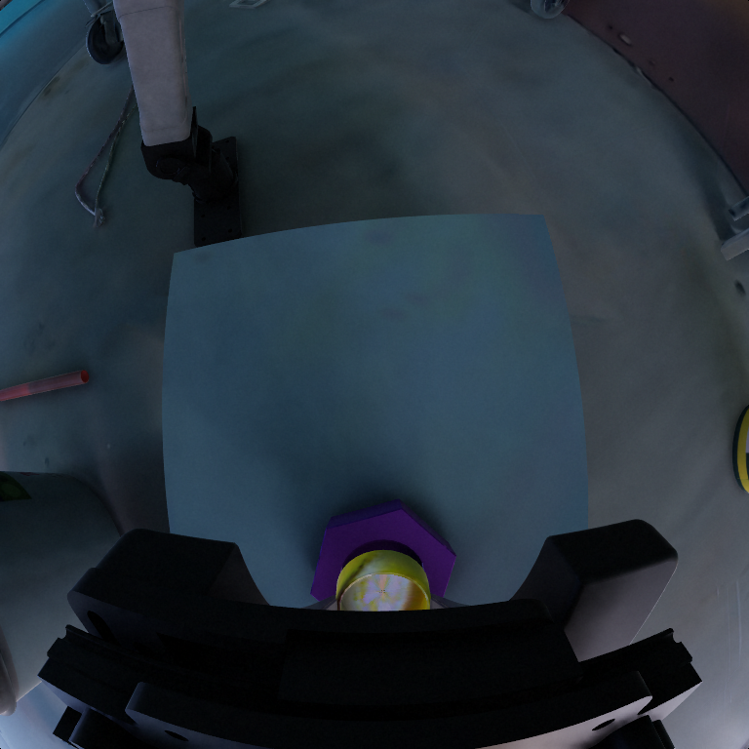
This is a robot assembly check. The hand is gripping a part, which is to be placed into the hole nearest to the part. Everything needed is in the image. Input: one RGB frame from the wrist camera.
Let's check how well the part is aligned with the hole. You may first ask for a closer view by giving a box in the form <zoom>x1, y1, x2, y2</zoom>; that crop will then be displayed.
<zoom>270, 460, 460, 650</zoom>
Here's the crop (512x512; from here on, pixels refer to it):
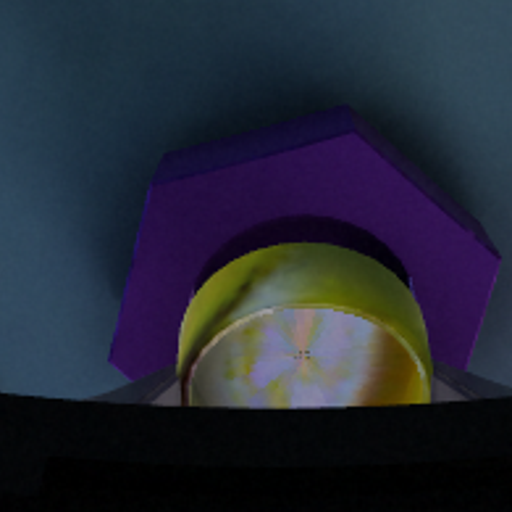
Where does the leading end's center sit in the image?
[302, 347]
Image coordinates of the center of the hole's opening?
[303, 318]
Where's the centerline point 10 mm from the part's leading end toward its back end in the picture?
[304, 379]
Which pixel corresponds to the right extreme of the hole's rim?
[417, 311]
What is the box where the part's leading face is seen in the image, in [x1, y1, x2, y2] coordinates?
[180, 240, 425, 441]
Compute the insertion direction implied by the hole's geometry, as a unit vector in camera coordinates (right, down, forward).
[0.00, 0.14, 0.99]
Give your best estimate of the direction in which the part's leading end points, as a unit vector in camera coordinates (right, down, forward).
[-0.01, 0.06, 1.00]
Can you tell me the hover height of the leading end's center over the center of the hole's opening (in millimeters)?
18.5
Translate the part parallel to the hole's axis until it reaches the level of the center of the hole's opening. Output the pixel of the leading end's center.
[301, 303]
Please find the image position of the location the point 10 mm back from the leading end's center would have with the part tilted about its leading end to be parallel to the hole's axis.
[304, 374]
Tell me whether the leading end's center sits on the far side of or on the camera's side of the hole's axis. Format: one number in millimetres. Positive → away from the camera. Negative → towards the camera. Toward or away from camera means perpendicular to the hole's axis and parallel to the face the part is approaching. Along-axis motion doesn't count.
-3.2
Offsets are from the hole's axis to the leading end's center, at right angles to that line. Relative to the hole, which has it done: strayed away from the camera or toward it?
toward
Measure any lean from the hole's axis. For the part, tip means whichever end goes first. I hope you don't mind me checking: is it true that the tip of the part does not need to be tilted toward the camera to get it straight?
Yes
